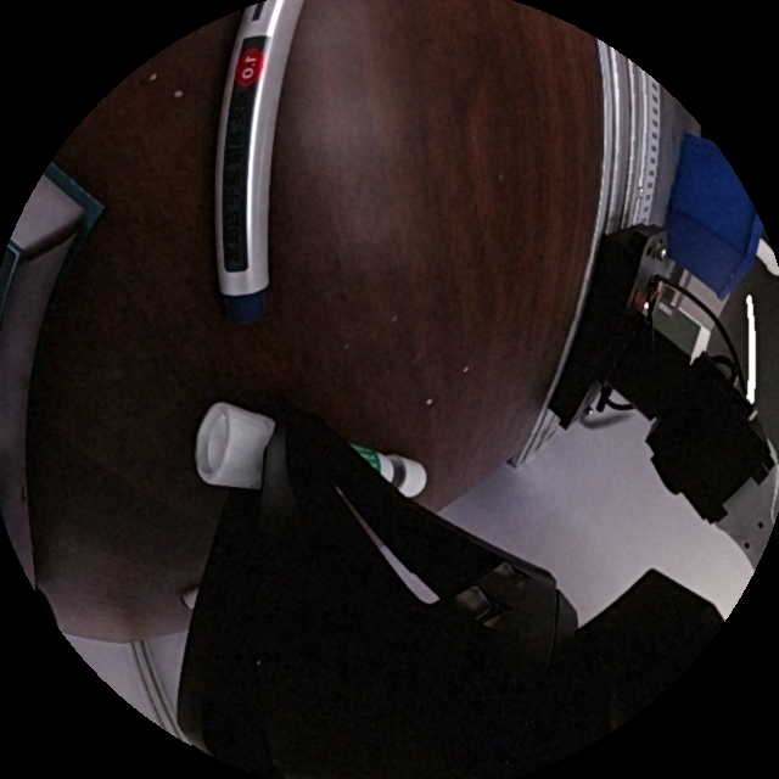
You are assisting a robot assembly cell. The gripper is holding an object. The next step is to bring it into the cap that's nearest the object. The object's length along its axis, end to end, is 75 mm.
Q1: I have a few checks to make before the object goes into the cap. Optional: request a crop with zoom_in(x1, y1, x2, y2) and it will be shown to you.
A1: zoom_in(310, 400, 440, 530)
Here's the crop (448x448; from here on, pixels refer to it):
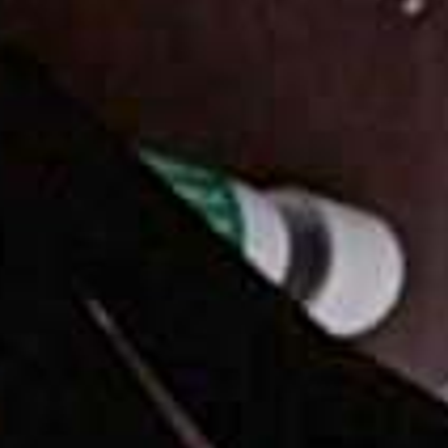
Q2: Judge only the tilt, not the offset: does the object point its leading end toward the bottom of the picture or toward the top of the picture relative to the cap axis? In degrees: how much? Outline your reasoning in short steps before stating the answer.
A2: Leading end at (237, 249)
10 mm back along its center line: (193, 243)
If it were straight, that would be at (189, 239)
The difference has a component of 3.8 px toward the bottom of the picture
At about 8.67 px/mm, that's 3.8 / 8.67 = 0.4 mm
Its tail end leans asin(0.4 / 10) = 2° that way, so its leading end points toward the top of the picture
Answer: up, 2 degrees
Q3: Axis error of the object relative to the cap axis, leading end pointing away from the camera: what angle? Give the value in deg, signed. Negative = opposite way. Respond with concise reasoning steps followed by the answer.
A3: Leading end at (237, 249)
10 mm back along its center line: (193, 243)
If it were straight, that would be at (189, 239)
The difference has a component of 5.1 px nearer to the camera
At about 6.99 px/mm, that's 5.1 / 6.99 = 0.7 mm
Its tail end leans asin(0.7 / 10) = 4° that way, so its leading end points further from the camera
Answer: 4
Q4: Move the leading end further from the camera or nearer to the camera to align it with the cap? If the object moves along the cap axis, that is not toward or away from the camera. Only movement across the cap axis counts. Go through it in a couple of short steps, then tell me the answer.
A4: Leading end at (237, 249), cap at (270, 256)
Gap along the axis ≈ 11.2 mm
Pushed straight in, it lands at (285, 259)
Its miss has a component of 15.9 px nearer to the camera
Scale that way ≈ 6.39 px/mm
Offset = 15.9 / 6.39 = 2.5 mm
Answer: further
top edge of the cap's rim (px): (282, 194)
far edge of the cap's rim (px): (219, 245)
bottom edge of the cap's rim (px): (257, 317)
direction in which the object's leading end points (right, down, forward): [0.47, 0.31, 0.82]
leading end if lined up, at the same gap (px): (221, 246)
